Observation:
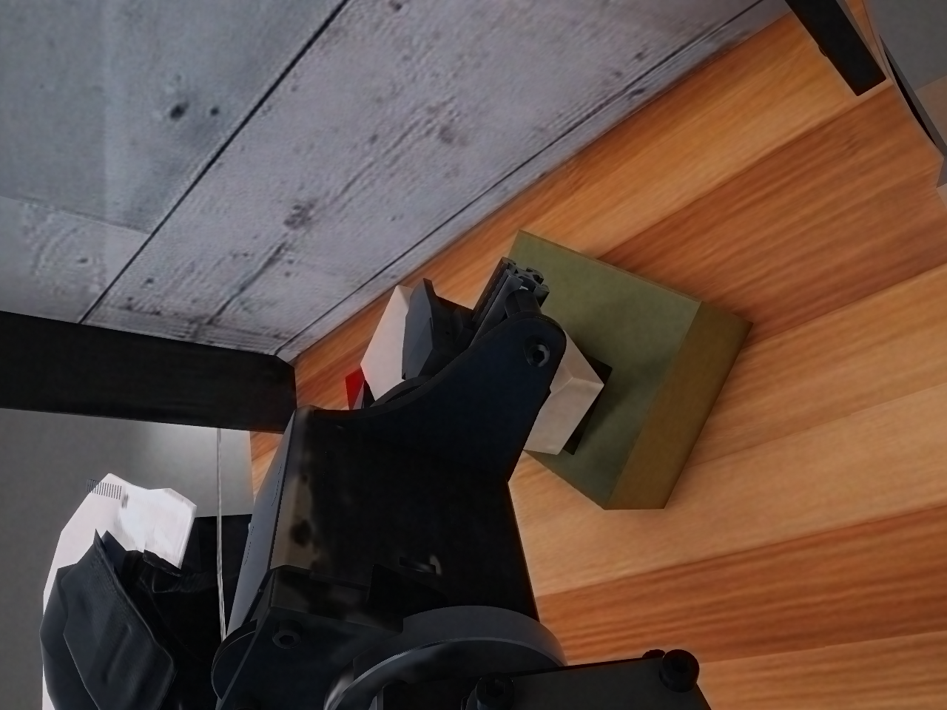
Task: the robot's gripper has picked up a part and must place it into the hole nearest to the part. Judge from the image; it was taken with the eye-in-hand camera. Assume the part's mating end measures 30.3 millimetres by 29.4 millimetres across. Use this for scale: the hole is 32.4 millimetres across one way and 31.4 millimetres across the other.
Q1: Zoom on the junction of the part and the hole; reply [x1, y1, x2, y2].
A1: [320, 220, 700, 600]
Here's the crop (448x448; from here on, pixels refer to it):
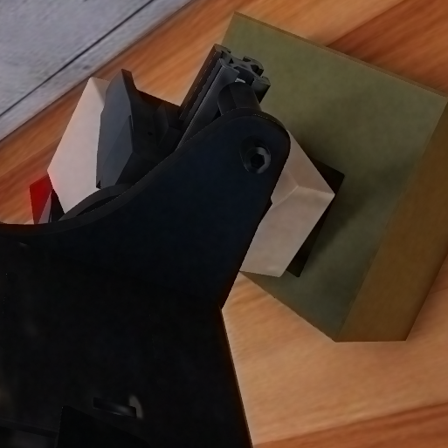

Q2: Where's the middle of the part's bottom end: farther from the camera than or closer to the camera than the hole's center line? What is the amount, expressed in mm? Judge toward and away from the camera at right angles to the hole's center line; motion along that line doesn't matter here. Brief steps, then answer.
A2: Leading end at (285, 203), hole at (281, 204)
Gap along the axis ≈ 6.1 mm
Pushed straight in, it lands at (298, 206)
Its miss has a component of 16.8 px closer to the camera
Scale that way ≈ 2.81 px/mm
Offset = 16.8 / 2.81 = 6.0 mm
Answer: 6.0 mm closer

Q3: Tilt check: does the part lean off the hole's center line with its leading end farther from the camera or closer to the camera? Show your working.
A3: Leading end at (285, 203)
50 mm back along its center line: (126, 171)
If it were straight, that would be at (154, 180)
The difference has a component of 34.4 px farther from the camera
At about 2.78 px/mm, that's 34.4 / 2.78 = 12.4 mm
Its back end leans asin(12.4 / 50) = 14° that way, so its leading end points closer to the camera
Answer: closer

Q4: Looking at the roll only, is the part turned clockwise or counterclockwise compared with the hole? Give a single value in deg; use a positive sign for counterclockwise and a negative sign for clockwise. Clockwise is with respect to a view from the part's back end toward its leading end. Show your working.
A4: Across its leading end, its midline runs from (259, 243) to (312, 160)
Matched to the hole, that would run from (266, 252) to (304, 153)
So it's rolled about 16° clockwise
Answer: -16

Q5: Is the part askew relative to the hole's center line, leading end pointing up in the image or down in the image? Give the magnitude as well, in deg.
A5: 1° down

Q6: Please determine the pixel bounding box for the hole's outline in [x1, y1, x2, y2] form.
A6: [224, 132, 345, 280]

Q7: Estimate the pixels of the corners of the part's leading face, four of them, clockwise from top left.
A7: (289, 130), (337, 194), (280, 279), (240, 211)

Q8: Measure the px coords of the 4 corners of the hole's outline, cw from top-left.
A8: (266, 132), (345, 174), (298, 280), (224, 230)

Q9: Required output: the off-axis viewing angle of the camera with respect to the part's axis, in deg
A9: 52

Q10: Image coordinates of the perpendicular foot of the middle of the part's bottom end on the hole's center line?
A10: (268, 201)
